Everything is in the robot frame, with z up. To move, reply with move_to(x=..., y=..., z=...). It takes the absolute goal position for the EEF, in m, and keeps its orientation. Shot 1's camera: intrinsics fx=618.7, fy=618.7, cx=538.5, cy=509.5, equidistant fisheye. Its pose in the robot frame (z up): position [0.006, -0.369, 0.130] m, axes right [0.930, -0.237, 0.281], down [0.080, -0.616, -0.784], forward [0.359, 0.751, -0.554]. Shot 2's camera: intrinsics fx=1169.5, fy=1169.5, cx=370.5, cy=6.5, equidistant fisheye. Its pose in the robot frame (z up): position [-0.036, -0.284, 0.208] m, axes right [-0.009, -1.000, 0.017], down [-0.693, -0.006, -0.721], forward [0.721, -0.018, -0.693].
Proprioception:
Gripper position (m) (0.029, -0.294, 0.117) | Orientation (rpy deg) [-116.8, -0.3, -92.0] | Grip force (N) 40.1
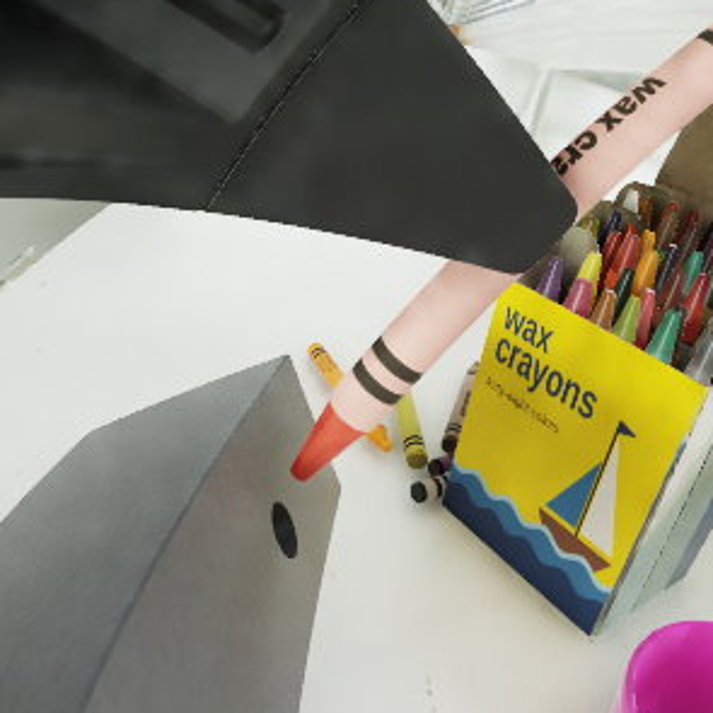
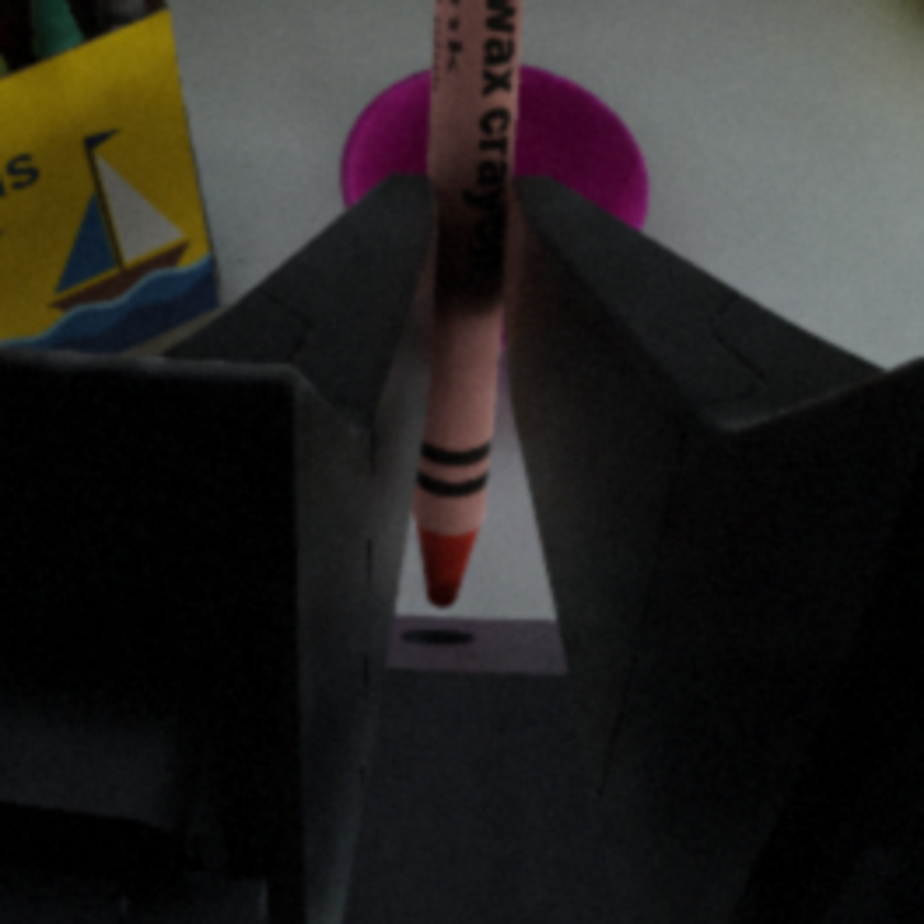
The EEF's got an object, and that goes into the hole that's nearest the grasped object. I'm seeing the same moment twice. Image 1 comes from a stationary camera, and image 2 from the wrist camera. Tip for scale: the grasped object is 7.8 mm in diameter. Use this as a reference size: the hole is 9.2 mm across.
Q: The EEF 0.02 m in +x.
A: move_to(x=0.049, y=-0.294, z=0.117)
